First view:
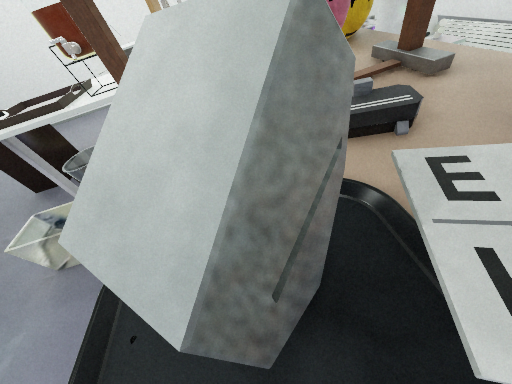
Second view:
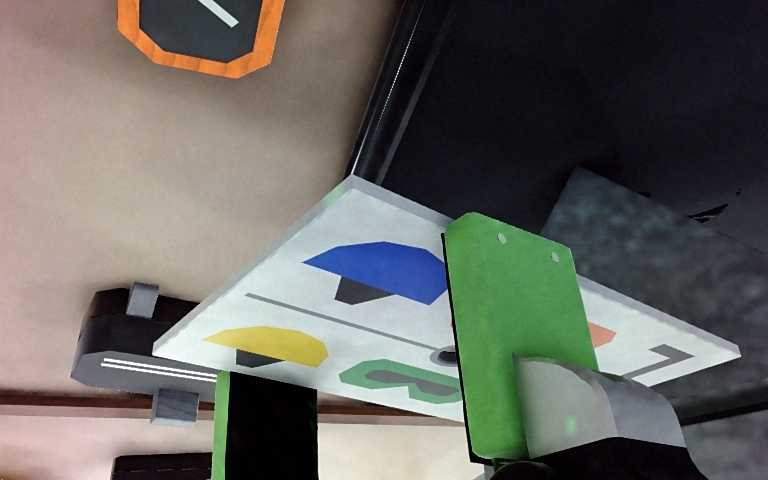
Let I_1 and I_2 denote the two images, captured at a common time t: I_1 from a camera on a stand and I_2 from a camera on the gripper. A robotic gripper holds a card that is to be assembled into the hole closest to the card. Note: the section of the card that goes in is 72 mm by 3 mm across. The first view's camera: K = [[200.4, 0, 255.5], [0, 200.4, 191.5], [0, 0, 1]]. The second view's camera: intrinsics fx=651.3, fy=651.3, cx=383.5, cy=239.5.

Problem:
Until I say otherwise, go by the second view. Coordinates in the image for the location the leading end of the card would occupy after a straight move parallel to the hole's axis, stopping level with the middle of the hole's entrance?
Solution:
(641, 419)
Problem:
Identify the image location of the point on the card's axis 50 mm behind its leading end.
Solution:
(474, 354)
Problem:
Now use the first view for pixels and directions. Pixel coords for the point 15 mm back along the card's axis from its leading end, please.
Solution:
(480, 225)
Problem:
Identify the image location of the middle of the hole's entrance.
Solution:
(316, 201)
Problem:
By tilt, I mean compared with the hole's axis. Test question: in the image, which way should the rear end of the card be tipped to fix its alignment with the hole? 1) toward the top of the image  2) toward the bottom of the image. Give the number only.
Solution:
2
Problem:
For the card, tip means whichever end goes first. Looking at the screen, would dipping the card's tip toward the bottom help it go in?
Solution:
No
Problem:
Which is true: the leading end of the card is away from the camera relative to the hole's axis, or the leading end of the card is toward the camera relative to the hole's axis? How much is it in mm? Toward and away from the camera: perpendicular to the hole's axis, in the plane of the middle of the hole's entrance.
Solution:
Away, 0.5 mm
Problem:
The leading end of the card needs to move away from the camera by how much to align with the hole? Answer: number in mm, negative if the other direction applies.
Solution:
-0.5
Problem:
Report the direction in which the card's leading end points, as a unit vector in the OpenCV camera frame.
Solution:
[-0.95, 0.00, 0.30]
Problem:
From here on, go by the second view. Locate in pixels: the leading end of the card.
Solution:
(607, 394)
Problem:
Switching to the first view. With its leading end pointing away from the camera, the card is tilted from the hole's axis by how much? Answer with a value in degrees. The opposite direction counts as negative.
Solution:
-12
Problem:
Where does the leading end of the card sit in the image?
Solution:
(418, 223)
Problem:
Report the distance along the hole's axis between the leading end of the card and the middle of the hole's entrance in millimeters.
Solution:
31.7 mm
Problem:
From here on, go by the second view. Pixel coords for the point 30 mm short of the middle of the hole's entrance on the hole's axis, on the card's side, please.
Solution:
(612, 395)
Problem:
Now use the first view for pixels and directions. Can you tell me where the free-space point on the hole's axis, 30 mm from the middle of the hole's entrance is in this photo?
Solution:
(412, 223)
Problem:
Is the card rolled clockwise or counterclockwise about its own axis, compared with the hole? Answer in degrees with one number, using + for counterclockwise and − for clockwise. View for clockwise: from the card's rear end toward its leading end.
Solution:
-1
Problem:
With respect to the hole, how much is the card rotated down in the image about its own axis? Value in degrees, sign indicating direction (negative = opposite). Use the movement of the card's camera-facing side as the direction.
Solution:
-1
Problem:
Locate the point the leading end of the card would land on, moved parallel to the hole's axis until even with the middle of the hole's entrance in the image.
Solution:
(317, 199)
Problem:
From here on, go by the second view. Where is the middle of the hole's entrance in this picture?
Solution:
(643, 419)
